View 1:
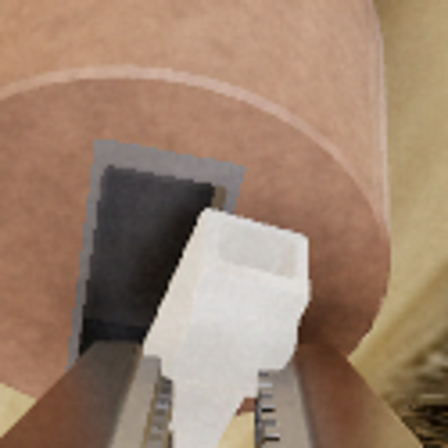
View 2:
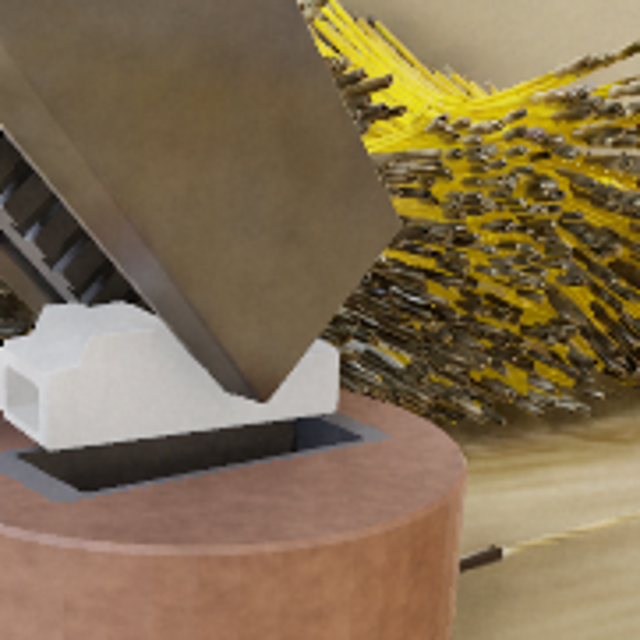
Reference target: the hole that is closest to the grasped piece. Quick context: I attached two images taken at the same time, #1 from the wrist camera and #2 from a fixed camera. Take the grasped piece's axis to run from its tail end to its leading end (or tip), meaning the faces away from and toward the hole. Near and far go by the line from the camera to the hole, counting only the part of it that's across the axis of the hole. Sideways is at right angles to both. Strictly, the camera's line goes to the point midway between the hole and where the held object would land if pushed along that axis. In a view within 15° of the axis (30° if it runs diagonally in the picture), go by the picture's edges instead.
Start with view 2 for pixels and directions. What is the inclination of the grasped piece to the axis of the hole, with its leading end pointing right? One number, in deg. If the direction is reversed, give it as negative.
+1

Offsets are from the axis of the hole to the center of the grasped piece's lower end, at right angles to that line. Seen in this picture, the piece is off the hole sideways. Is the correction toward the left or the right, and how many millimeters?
Toward the right, 2 mm

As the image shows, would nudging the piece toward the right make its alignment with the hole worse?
No

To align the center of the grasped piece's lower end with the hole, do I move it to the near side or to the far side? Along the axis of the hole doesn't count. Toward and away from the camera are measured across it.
near side

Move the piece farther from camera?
No

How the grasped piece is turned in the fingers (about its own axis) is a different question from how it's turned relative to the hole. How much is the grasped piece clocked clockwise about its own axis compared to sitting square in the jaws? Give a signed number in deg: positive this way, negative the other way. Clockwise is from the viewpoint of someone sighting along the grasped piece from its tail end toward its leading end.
+19

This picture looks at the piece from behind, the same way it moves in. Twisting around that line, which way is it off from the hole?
Clockwise.

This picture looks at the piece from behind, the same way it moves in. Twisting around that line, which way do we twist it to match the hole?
Counterclockwise.
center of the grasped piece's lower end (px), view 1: [208, 316]
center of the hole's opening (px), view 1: [143, 286]
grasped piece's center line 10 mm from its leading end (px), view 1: [206, 402]
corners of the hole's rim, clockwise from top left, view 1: [103, 164], [228, 187], [174, 380], [76, 365]
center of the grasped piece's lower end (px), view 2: [179, 415]
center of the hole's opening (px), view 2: [202, 446]
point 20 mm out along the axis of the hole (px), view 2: [210, 230]
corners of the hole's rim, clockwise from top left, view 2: [12, 454], [297, 407], [366, 438], [83, 493]
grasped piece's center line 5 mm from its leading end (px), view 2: [179, 365]
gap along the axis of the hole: 1 mm
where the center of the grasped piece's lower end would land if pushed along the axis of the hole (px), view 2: [178, 421]
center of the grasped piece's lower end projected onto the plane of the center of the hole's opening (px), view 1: [208, 311]

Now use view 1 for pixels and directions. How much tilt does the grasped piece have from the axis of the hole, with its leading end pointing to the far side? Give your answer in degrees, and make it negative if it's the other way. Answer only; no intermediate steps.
+1
